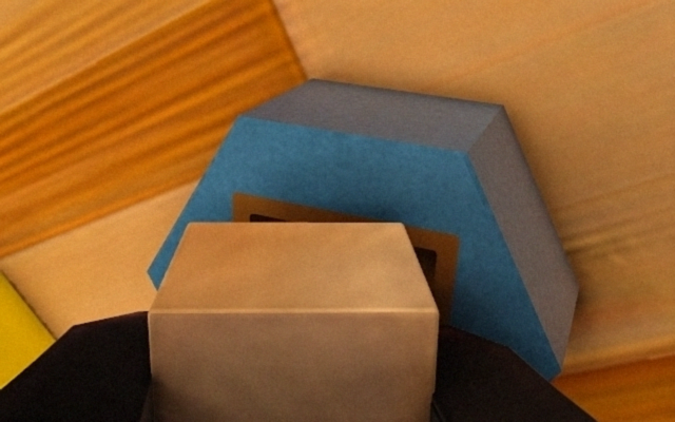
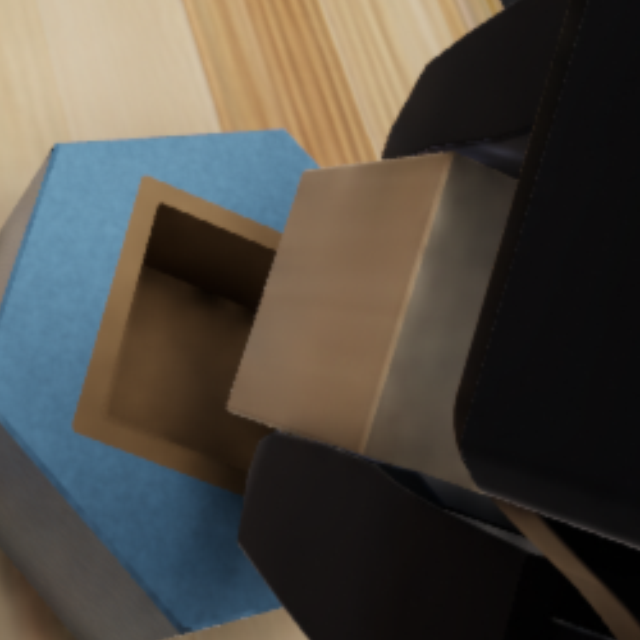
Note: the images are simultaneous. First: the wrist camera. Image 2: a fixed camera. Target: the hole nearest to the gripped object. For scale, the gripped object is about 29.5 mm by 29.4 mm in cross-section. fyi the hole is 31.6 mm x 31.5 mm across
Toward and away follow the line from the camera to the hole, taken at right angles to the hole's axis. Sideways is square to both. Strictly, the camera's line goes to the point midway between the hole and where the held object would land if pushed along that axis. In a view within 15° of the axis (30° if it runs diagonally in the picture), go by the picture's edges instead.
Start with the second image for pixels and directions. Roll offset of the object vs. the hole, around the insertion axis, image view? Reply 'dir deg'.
ccw 3.0

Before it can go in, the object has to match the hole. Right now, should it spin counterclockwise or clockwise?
clockwise

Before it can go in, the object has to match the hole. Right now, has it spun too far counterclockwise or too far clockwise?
counterclockwise

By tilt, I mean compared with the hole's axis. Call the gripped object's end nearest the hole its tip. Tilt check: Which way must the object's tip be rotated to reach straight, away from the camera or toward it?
The tip must be rotated 14.7° toward the camera.

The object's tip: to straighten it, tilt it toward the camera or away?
Toward, by 14.7°.

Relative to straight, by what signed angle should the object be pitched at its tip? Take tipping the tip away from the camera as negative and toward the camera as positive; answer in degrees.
+14.7°

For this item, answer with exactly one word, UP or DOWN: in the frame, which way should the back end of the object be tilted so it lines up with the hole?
UP

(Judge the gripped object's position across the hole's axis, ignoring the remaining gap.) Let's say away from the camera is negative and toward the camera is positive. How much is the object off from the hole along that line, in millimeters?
-5 mm

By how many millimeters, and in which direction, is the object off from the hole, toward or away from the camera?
5 mm away from the camera

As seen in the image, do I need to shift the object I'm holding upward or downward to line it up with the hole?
upward

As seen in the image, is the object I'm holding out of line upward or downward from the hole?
downward
